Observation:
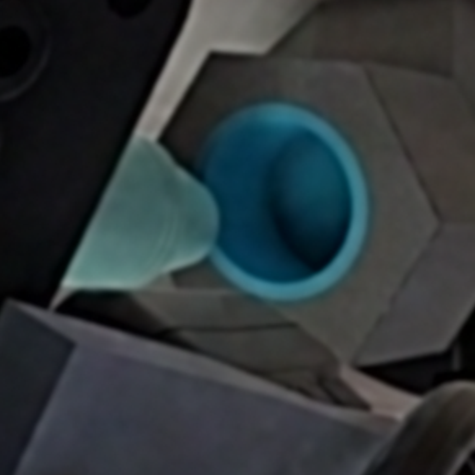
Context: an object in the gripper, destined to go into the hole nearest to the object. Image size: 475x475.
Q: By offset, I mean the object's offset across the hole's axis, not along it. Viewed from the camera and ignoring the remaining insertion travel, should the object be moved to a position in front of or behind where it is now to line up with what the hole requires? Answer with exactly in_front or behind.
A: in_front

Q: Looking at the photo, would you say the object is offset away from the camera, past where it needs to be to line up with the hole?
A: Yes

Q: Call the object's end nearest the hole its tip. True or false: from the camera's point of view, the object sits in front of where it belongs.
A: False

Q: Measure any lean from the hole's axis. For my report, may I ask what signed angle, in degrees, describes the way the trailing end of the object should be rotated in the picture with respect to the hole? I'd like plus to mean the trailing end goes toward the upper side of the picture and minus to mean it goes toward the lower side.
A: -5°

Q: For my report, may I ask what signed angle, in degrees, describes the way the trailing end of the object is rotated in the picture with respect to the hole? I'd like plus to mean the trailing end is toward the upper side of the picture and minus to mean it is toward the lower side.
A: +5°

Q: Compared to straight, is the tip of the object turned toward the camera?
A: No

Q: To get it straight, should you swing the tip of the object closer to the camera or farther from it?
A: closer

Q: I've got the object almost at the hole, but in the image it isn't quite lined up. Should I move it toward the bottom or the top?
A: top
